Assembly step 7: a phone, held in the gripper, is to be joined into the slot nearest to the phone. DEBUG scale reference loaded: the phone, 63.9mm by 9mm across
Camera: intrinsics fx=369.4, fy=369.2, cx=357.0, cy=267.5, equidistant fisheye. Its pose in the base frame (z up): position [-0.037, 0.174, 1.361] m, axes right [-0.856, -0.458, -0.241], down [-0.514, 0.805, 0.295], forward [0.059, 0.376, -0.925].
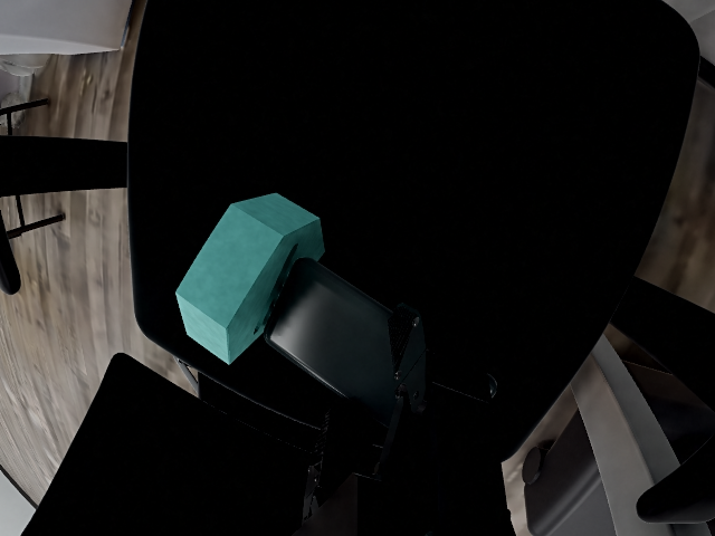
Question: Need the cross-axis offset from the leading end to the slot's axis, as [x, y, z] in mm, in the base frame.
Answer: [0.0, -4.8, 5.8]

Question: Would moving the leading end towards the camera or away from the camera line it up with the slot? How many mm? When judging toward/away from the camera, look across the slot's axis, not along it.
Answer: Hard to tell from this view: somewhere between 15.0 mm towards and 2.0 mm towards. I'd look again from closer, or from another side.

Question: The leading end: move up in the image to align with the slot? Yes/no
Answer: yes

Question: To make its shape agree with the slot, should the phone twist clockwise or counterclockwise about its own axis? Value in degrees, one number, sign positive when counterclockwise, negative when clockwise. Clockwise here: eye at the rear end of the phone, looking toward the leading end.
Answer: 0

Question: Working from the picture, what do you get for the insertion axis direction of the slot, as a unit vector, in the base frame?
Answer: [1.00, 0.00, 0.00]

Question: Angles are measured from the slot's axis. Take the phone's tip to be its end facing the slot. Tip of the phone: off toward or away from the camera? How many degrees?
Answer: Away, 7°

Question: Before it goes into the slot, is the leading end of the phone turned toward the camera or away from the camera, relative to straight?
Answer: away

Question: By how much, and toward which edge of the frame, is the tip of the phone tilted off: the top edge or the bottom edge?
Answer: 3° toward the top edge

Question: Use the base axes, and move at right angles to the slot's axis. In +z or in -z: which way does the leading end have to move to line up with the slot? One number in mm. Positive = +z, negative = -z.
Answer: 5.8
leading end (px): (278, 297)
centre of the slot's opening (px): (274, 291)
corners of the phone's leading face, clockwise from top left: (294, 257), (299, 255), (266, 330), (260, 334)
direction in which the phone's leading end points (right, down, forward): [-0.82, -0.53, 0.19]
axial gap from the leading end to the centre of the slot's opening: 2.5 mm
